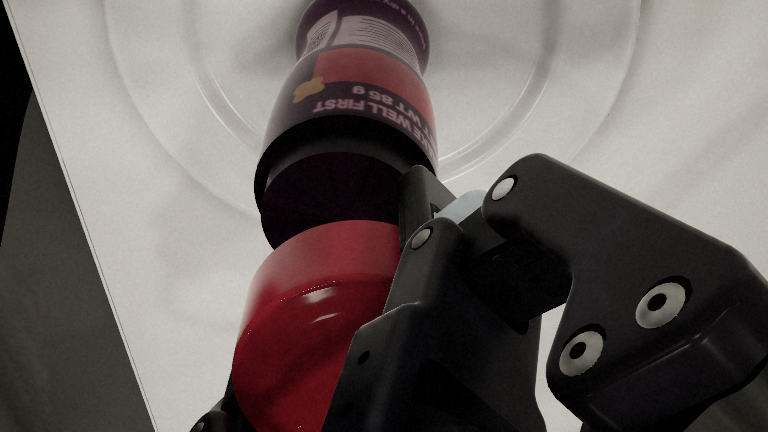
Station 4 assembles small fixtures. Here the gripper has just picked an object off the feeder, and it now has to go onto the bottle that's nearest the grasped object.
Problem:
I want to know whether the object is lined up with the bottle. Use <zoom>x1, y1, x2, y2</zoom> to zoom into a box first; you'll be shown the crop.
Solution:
<zoom>190, 32, 590, 432</zoom>
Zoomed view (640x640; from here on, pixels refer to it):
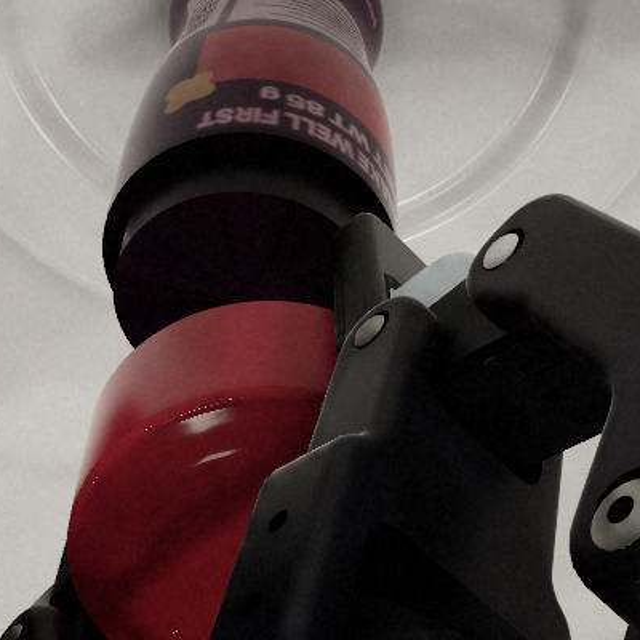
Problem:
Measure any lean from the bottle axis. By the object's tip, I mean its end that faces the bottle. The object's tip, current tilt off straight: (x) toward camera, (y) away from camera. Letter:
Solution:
y
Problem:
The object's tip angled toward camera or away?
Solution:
away
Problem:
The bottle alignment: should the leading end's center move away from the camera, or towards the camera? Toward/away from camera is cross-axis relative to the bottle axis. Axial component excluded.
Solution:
Towards
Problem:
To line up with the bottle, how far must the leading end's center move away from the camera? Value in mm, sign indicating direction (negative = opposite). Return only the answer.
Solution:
-2.0
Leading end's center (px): (268, 455)
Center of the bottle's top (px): (245, 303)
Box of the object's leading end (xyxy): [88, 299, 446, 589]
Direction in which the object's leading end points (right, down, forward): [-0.04, -0.48, 0.87]
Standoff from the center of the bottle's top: 31.0 mm
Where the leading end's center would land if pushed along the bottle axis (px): (278, 316)
